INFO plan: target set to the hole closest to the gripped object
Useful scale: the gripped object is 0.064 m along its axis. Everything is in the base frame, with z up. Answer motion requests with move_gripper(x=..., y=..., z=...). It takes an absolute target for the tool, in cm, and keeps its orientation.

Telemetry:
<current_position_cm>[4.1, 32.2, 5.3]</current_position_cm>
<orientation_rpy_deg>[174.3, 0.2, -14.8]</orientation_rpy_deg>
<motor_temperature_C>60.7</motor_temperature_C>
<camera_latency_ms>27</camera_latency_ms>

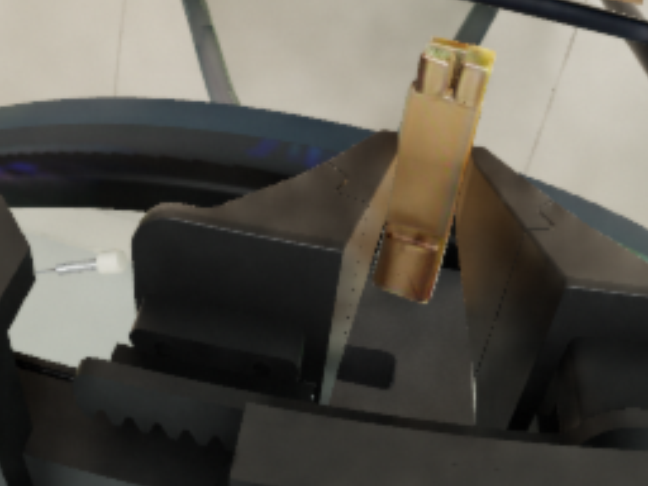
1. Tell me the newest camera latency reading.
27 ms
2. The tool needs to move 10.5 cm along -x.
move_gripper(x=-6.4, y=32.2, z=5.3)
